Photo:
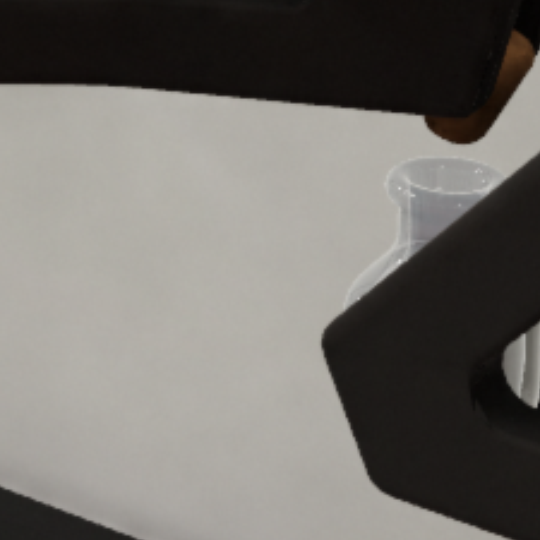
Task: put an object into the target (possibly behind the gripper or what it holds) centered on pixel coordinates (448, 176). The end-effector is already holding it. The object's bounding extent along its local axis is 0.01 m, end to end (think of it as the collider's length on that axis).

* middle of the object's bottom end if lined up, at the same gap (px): x=451, y=127
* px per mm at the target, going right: 12.1
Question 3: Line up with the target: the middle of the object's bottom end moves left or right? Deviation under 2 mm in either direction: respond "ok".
ok
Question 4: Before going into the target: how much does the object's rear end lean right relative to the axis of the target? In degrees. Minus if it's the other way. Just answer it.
17
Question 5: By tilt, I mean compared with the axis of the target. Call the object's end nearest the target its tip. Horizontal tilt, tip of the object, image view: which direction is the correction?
Right
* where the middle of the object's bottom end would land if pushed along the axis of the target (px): x=447, y=179
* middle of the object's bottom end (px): x=450, y=130
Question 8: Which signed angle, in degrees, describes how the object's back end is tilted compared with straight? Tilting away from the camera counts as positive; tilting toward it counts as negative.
-7°
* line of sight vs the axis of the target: 69°
